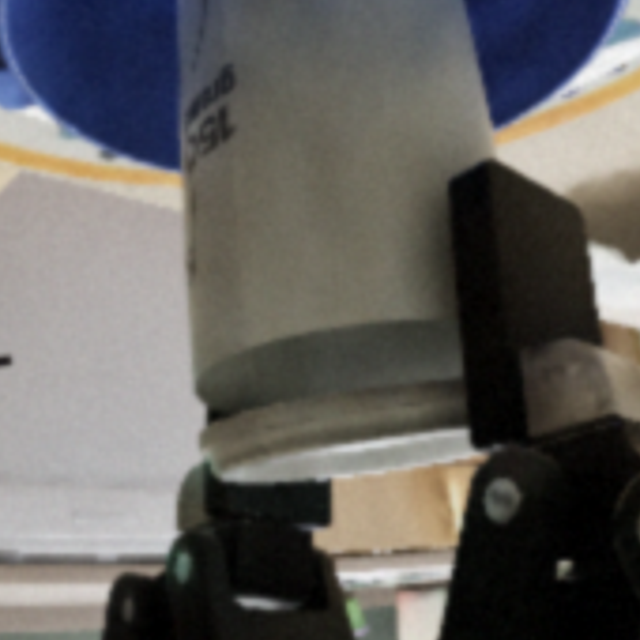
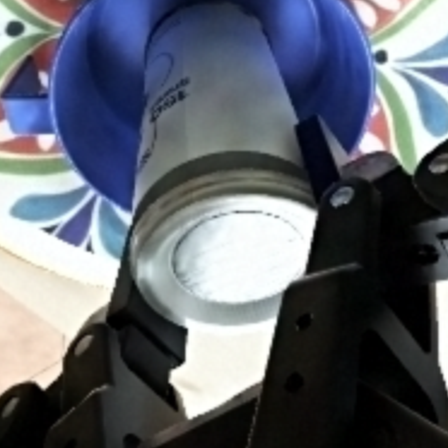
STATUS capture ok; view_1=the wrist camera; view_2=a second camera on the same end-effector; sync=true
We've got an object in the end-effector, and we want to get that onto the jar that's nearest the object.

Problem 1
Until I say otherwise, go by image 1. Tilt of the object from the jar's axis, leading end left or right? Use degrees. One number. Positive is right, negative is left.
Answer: -1

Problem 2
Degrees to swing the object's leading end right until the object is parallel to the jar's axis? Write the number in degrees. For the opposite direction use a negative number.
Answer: 1

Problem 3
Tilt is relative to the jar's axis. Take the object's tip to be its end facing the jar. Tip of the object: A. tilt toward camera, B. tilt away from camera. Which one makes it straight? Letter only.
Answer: B

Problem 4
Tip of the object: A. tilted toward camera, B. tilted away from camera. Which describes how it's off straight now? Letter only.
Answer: A
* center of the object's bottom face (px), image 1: x=376, y=416
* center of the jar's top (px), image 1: x=367, y=379
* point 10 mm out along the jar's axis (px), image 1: x=376, y=447
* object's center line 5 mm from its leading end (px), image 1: x=381, y=451
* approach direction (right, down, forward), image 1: [-0.14, -0.92, 0.38]
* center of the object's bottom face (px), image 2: x=239, y=250
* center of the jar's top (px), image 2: x=234, y=236
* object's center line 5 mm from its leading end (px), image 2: x=241, y=267
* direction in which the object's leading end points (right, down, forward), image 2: [-0.11, -0.55, 0.83]
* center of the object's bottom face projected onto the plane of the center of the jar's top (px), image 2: x=237, y=234
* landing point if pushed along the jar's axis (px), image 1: x=371, y=378

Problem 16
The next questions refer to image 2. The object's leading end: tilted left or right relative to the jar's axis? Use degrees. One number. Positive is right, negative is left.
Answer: 1
